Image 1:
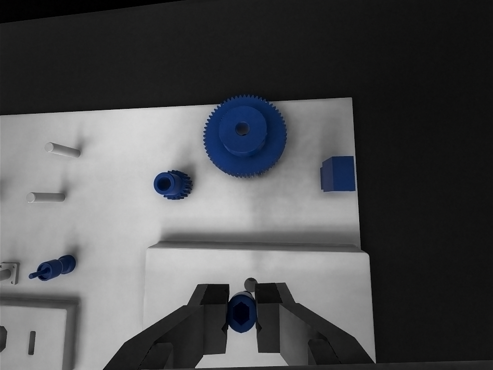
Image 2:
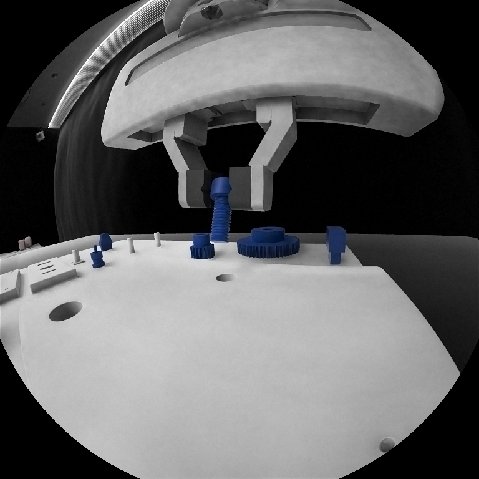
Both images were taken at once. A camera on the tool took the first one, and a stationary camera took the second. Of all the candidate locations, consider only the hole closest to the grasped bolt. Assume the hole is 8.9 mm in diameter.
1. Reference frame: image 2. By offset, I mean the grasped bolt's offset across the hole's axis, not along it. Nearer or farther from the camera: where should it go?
nearer
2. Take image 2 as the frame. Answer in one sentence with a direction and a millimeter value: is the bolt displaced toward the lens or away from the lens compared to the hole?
It is displaced 1.3 mm away from the lens.
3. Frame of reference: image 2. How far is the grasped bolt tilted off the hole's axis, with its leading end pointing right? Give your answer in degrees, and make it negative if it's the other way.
-10
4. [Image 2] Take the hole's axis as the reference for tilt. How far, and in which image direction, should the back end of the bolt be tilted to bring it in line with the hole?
10° to the left
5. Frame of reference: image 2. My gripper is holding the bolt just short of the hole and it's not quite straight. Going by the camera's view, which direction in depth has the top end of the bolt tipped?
Away from the camera
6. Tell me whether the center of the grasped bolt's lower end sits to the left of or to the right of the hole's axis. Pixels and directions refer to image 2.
Left
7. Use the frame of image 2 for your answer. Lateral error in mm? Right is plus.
-1.7 mm
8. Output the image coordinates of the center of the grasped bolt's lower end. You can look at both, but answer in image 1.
[245, 299]
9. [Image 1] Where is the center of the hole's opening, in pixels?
[251, 285]
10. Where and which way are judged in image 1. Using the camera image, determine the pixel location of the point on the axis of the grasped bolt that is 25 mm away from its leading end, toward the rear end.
[241, 311]
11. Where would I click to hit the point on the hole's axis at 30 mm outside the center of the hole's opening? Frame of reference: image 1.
[247, 318]
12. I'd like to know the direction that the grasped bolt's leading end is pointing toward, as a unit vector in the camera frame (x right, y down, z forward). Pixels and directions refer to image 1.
[0.07, 0.43, 0.90]
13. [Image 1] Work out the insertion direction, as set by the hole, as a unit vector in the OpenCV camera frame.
[0.08, 0.08, 0.99]
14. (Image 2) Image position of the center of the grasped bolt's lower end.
[219, 242]
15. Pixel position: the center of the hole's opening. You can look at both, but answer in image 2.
[226, 277]
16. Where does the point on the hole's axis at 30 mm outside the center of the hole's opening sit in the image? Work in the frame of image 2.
[220, 209]
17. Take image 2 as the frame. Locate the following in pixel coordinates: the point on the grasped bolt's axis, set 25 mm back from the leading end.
[225, 188]
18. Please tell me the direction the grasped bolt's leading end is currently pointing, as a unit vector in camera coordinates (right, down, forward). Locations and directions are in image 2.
[-0.09, 0.99, -0.14]
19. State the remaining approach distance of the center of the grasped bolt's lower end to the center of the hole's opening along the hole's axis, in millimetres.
16.0 mm
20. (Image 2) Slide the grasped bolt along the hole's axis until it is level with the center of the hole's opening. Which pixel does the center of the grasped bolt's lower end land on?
[222, 276]
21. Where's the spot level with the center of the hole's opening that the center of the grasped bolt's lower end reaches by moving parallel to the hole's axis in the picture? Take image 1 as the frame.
[248, 284]
